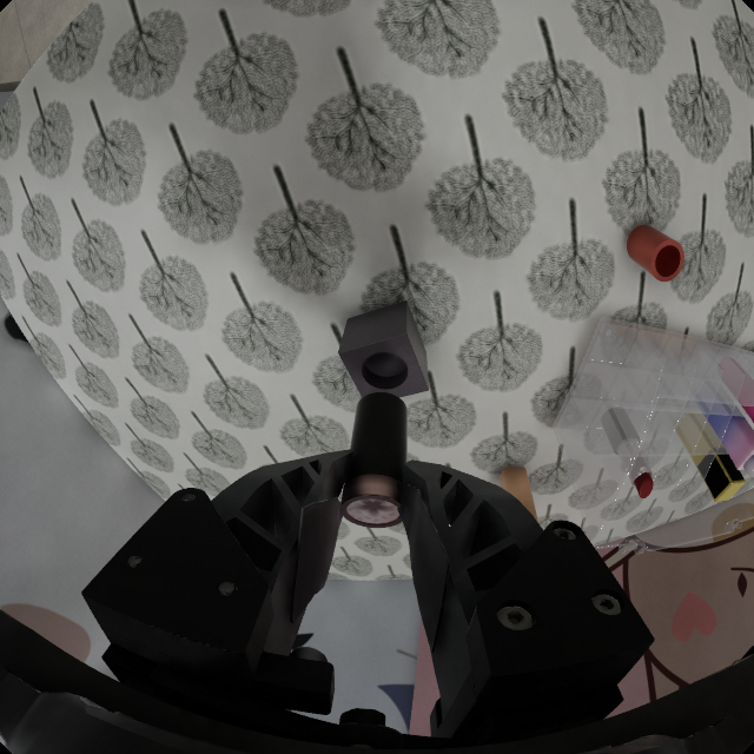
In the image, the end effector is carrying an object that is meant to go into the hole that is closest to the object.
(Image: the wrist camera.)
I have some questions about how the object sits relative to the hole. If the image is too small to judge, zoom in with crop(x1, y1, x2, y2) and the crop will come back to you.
crop(260, 270, 510, 520)
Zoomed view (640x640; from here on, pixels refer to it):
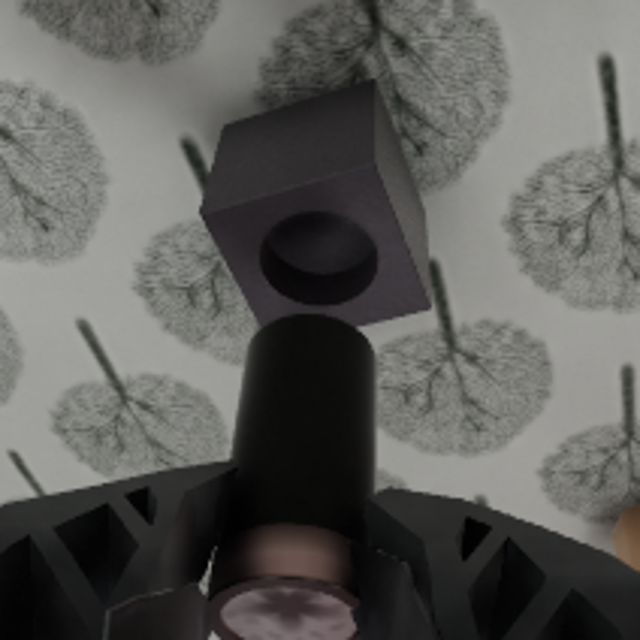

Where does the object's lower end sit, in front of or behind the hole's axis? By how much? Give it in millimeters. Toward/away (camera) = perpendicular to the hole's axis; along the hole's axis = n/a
in front, 4.6 mm

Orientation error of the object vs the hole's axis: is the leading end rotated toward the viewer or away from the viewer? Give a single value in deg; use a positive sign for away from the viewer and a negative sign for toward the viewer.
0

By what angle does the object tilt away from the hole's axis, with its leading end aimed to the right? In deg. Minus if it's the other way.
-1

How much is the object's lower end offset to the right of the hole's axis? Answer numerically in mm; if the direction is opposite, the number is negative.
0.2

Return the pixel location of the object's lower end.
(310, 362)

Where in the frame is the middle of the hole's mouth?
(318, 260)

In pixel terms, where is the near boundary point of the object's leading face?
(315, 313)

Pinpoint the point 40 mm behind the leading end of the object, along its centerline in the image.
(293, 583)

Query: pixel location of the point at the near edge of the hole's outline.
(323, 211)

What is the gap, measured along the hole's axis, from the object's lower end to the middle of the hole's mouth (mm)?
31.7 mm

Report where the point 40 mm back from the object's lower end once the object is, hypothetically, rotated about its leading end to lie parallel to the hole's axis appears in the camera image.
(290, 582)

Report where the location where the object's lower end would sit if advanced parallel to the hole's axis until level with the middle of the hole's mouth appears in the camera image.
(321, 241)
